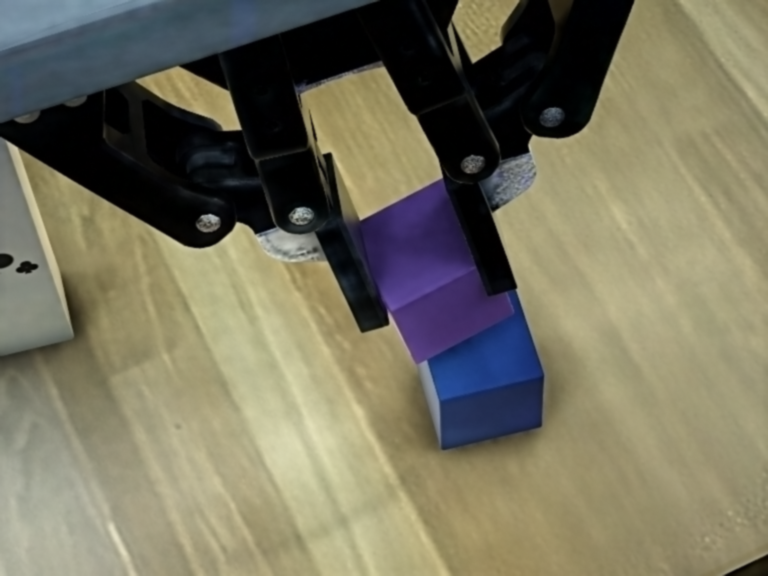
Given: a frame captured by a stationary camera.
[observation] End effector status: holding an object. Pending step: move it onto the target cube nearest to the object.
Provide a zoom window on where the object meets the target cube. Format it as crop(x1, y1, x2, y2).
crop(280, 160, 600, 480)
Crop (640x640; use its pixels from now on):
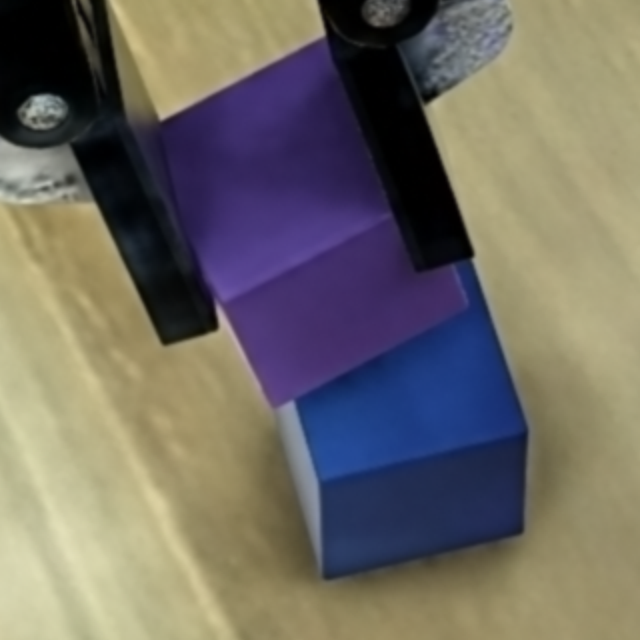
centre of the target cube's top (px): (396, 366)
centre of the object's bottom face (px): (326, 278)
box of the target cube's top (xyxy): [263, 252, 532, 483]
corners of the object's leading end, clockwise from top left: (184, 248), (377, 147), (471, 309), (273, 413)
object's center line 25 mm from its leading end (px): (277, 167)
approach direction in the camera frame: [0.04, 0.53, 0.85]
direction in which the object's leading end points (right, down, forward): [0.24, 0.50, 0.84]
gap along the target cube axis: 14.0 mm
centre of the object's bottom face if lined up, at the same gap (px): (395, 304)
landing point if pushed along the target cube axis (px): (328, 340)

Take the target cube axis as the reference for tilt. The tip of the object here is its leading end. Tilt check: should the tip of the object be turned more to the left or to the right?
left

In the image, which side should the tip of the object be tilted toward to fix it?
Left

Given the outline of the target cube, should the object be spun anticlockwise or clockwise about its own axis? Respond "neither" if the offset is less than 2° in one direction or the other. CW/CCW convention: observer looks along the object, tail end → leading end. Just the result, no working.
clockwise

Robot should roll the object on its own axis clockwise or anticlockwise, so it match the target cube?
clockwise

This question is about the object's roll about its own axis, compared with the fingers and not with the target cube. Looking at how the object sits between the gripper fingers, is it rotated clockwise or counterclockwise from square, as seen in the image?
Counterclockwise

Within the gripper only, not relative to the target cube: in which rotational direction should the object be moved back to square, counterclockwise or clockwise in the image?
Clockwise

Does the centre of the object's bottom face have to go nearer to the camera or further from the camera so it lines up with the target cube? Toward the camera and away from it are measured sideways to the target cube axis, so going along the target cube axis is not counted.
nearer

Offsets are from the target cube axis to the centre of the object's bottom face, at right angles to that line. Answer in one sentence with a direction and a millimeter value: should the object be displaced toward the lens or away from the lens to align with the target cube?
It should be displaced 3.7 mm toward the lens.

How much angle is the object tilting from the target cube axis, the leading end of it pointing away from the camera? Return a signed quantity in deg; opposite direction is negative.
2

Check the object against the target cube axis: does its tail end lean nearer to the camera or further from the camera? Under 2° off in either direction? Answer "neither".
neither

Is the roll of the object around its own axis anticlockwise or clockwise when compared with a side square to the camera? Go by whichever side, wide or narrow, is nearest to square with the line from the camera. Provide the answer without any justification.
anticlockwise
